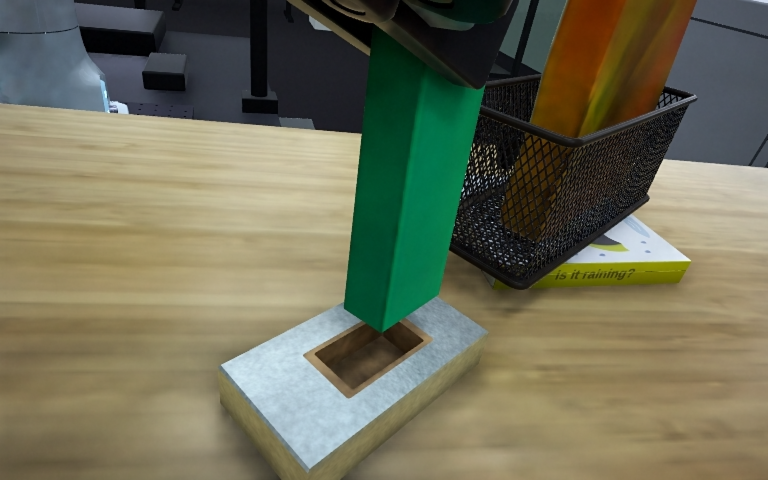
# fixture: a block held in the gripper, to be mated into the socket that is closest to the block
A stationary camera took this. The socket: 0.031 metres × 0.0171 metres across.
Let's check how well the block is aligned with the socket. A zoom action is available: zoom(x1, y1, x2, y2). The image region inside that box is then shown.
zoom(110, 40, 550, 480)
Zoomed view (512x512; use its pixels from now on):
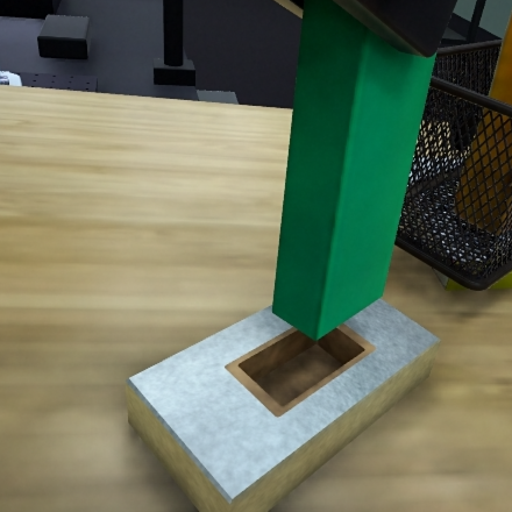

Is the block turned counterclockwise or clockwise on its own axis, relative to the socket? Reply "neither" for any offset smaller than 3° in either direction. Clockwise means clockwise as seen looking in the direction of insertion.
counterclockwise

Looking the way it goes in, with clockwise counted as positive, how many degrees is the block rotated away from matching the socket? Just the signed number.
-4

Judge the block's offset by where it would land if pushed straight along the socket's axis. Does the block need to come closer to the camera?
Yes.

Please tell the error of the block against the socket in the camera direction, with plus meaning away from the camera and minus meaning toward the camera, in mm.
+7 mm

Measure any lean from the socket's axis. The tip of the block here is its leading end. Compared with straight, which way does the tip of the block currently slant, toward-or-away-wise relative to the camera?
Toward the camera

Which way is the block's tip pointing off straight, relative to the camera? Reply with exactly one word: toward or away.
toward

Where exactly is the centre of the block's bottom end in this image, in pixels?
[329, 304]

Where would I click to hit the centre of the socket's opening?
[303, 357]

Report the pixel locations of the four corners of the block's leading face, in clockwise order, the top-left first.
[270, 312], [340, 273], [383, 296], [315, 342]

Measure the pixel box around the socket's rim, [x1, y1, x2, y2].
[236, 316, 365, 407]

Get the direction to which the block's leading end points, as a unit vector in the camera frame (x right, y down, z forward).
[-0.13, 0.87, 0.48]

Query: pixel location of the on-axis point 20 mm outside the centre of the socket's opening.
[313, 298]

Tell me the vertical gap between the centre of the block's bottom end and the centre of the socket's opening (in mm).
13

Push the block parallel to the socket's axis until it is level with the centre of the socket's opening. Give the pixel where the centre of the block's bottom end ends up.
[322, 341]
